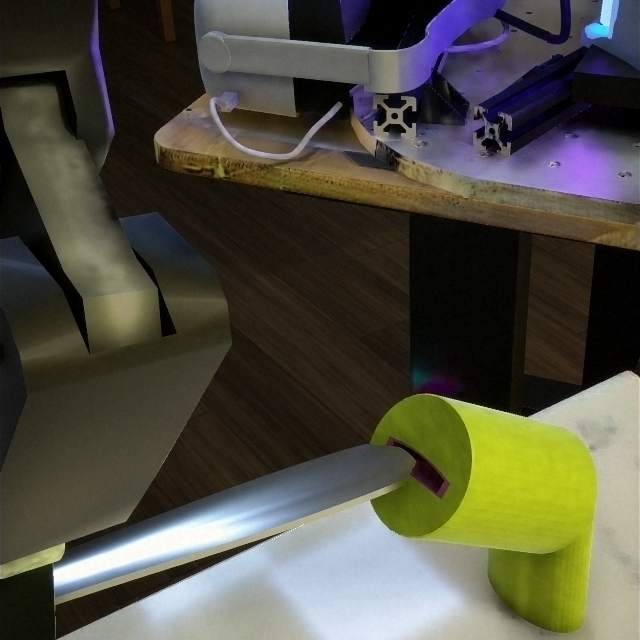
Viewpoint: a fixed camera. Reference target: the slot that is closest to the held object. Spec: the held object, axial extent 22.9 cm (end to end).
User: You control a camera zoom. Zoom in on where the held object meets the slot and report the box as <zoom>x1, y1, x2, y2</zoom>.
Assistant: <zoom>220, 250, 570, 600</zoom>
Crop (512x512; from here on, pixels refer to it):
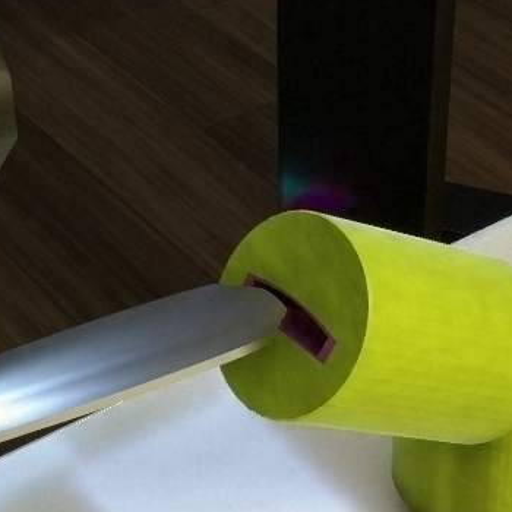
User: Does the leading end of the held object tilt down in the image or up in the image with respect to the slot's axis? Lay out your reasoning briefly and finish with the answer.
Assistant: Leading end at [273, 301]
30 mm back along its center line: [116, 355]
If it were straight, that would be at [136, 275]
The difference has a component of 83.8 px down in the image
At about 6.78 px/mm, that's 83.8 / 6.78 = 12.4 mm
Its rear end leans asin(12.4 / 30) = 24° that way, so its leading end points up in the image
Answer: up
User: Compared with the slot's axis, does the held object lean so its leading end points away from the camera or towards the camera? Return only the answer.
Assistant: towards
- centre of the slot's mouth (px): [287, 314]
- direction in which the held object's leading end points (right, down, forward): [0.82, -0.21, 0.53]
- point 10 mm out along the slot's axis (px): [244, 306]
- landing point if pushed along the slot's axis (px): [291, 304]
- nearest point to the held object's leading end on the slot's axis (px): [269, 310]
